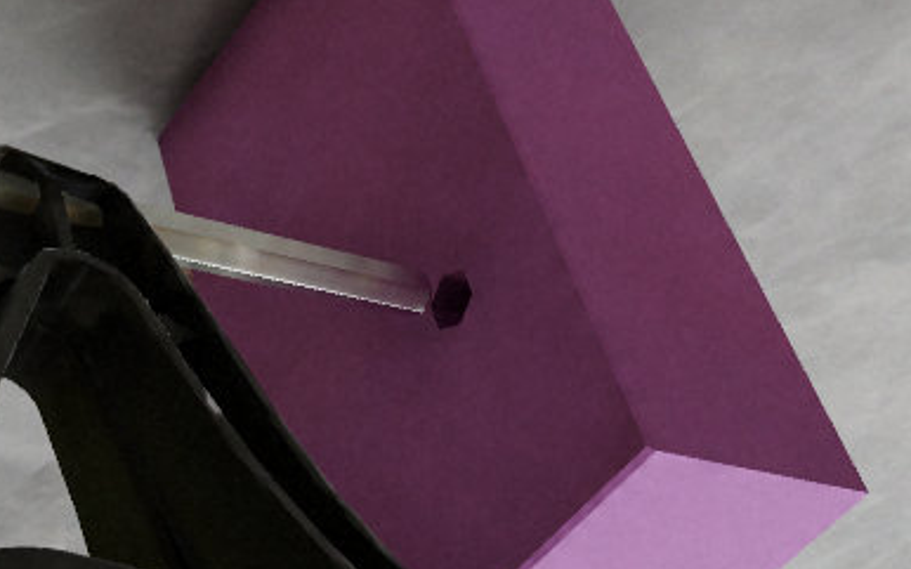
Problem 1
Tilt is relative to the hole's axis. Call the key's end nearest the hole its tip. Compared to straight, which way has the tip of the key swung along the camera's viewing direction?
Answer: Away from the camera
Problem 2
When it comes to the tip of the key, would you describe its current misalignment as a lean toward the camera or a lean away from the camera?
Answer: Away
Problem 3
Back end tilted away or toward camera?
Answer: toward
